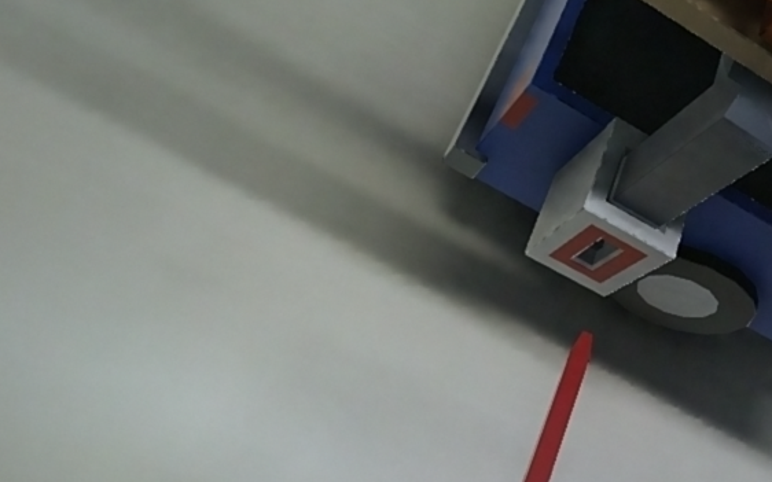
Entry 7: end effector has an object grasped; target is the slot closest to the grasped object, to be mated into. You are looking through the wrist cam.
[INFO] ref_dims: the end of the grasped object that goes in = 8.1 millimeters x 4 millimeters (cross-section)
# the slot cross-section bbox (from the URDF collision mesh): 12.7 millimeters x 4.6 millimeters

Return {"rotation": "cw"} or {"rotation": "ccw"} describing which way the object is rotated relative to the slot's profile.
{"rotation": "ccw"}
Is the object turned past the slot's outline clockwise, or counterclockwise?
counterclockwise
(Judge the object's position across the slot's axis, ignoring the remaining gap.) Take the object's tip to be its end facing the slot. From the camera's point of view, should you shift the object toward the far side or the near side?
The far side
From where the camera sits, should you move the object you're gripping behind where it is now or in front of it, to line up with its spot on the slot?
Behind
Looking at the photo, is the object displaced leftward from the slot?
No
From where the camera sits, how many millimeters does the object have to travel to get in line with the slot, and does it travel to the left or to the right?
3.4 mm, to the left
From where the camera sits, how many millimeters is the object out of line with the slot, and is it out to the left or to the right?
3.4 mm, to the right
